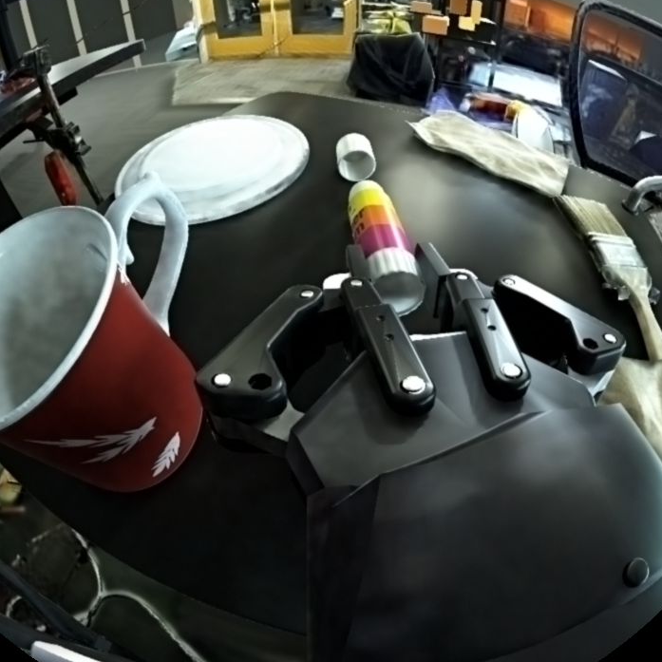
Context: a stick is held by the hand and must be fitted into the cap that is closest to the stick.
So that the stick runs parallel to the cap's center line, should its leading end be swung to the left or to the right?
right
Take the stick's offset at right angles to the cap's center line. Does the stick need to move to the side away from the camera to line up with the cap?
No
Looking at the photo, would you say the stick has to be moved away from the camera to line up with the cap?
No
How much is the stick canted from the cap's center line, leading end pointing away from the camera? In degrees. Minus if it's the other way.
10
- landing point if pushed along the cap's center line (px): x=360, y=168
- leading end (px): x=365, y=195
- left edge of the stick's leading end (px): x=349, y=198
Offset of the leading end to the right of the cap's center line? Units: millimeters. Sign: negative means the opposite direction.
2
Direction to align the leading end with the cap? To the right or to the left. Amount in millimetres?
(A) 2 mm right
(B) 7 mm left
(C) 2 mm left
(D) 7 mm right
C
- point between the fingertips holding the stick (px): x=387, y=262
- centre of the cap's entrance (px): x=356, y=165
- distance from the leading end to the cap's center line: 4 mm
